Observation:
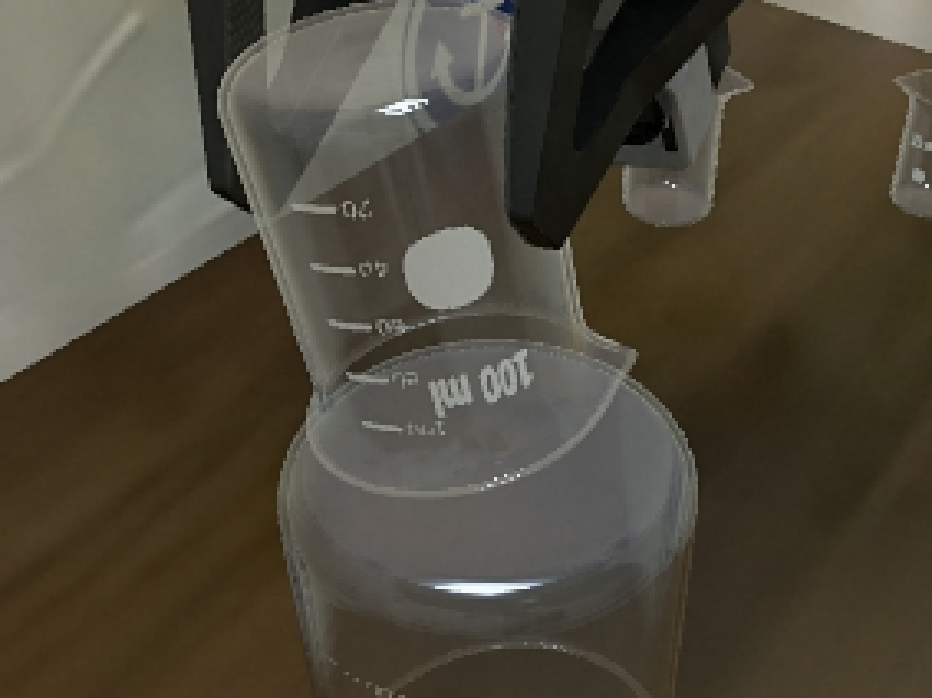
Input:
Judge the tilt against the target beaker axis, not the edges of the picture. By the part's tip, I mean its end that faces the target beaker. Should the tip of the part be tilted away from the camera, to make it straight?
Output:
Yes
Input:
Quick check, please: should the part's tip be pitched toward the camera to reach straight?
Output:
No
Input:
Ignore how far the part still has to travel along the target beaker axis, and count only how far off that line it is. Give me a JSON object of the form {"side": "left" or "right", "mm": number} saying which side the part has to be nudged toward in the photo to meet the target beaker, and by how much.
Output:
{"side": "right", "mm": 3.1}
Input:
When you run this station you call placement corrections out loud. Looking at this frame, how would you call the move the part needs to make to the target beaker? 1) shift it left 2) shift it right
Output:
2
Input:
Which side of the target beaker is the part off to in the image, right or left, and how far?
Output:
Left, 3.1 mm
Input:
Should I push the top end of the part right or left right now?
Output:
Right
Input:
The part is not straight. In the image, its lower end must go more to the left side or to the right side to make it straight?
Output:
left
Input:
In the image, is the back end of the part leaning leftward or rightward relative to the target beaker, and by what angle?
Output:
Leftward, 9°
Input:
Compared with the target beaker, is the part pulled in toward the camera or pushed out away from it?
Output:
Pulled in
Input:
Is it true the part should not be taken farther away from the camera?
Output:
No
